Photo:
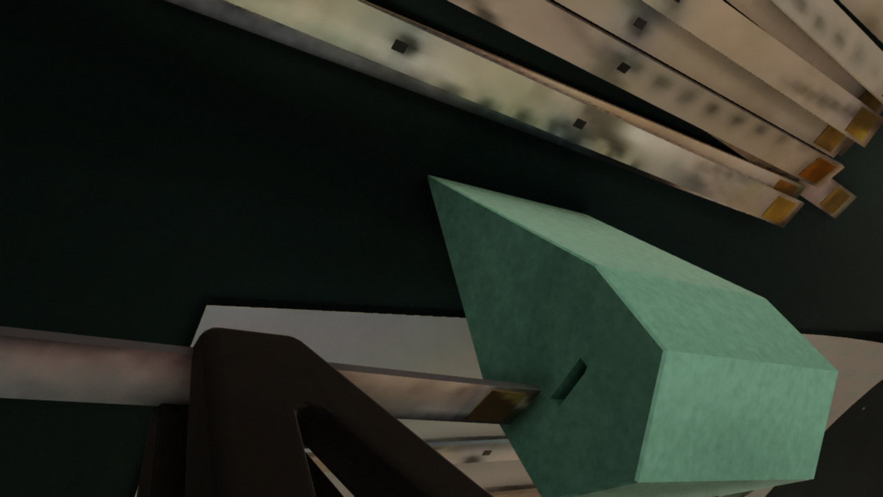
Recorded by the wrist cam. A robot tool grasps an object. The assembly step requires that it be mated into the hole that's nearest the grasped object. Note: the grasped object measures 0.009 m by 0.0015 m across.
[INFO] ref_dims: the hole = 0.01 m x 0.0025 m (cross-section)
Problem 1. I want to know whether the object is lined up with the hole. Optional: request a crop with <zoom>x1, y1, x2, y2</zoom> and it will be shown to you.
<zoom>400, 237, 660, 497</zoom>
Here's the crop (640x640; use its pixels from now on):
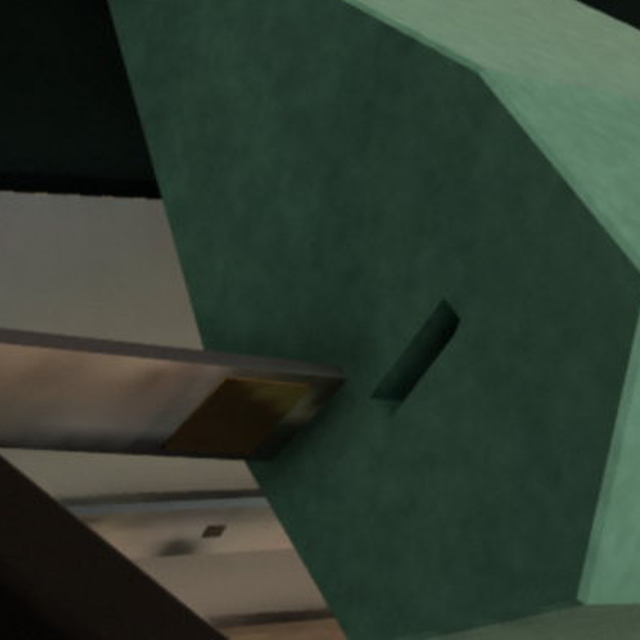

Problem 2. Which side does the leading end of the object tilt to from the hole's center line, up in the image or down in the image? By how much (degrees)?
down, 1 degree

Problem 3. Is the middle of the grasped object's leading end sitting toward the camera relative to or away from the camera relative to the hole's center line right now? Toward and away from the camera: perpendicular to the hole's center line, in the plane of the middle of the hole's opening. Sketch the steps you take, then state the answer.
Leading end at (304, 414), hole at (414, 361)
Gap along the axis ≈ 1.8 mm
Pushed straight in, it lands at (322, 415)
Its miss has a component of 89.6 px away from the camera
Scale that way ≈ 9.94 px/mm
Offset = 89.6 / 9.94 = 9.0 mm
So: away

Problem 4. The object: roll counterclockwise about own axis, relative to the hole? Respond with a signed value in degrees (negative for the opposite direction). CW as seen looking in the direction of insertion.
-2

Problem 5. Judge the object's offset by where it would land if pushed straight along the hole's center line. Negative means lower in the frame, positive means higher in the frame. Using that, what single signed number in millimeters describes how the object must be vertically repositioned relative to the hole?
+4.2 mm

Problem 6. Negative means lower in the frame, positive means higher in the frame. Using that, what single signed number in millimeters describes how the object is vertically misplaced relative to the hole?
-4.2 mm

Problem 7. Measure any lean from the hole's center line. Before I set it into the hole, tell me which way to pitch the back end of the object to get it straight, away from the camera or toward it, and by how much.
Away from the camera by 10°

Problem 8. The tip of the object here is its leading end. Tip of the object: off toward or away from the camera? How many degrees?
Away, 10°
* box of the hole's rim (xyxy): [368, 297, 462, 425]
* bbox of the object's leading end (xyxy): [262, 365, 348, 462]
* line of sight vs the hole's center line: 44 degrees
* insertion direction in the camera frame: [0.79, 0.15, 0.59]
